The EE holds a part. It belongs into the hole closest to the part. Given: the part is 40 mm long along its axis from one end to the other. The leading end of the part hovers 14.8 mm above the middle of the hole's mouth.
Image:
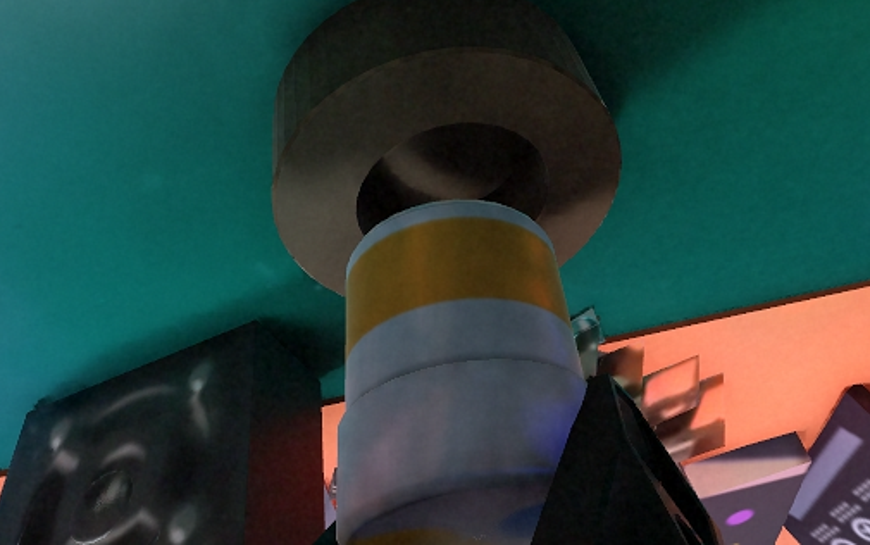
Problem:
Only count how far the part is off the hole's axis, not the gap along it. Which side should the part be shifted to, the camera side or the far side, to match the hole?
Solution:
The far side, 1.6 mm.

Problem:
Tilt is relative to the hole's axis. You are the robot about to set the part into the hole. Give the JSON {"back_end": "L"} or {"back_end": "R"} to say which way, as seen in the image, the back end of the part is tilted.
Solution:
{"back_end": "L"}

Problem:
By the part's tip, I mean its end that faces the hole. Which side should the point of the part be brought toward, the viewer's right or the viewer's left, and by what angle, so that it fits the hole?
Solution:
The viewer's left, 5.6°

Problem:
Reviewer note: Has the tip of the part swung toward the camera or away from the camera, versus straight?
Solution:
The tip has swung 4.4° toward the camera.

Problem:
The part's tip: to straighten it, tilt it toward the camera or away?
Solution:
Away, by 4.4°.
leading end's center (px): (450, 265)
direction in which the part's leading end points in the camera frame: [-0.11, -0.74, 0.66]
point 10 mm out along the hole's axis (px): (465, 244)
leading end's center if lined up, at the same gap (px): (470, 267)
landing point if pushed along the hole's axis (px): (436, 198)
